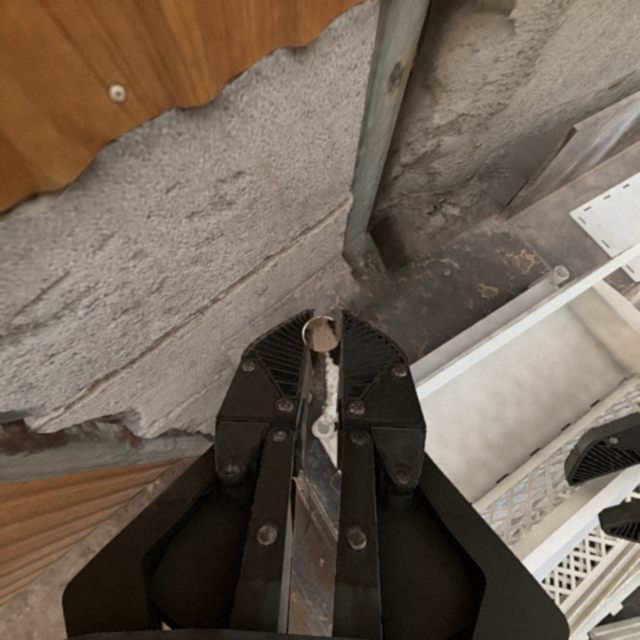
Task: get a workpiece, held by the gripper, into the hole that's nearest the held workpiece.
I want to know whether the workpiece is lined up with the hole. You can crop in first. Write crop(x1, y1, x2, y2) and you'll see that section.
crop(280, 360, 380, 460)
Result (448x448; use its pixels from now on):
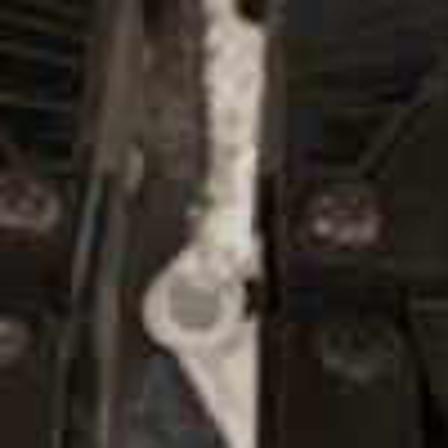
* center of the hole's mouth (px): [200, 297]
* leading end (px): [214, 256]
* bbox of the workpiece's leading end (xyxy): [180, 222, 247, 291]
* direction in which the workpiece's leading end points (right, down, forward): [0.03, 0.41, 0.91]
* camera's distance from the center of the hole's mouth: 36.5 cm
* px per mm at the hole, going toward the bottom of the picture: 4.5
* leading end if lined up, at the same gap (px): [204, 295]
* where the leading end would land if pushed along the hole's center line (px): [209, 259]
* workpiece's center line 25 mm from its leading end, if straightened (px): [226, 247]

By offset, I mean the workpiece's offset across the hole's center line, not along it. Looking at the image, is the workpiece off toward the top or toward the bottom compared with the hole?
It's off toward the top of the image.

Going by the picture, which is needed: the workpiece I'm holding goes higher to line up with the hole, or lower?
lower

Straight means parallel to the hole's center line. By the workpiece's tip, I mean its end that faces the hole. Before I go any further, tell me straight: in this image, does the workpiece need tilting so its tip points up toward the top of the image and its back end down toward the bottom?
Yes

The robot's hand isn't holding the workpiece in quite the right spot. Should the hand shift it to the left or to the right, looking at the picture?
It should shift it to the left.

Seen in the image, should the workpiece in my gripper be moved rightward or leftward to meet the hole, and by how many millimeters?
Leftward, 2.2 mm
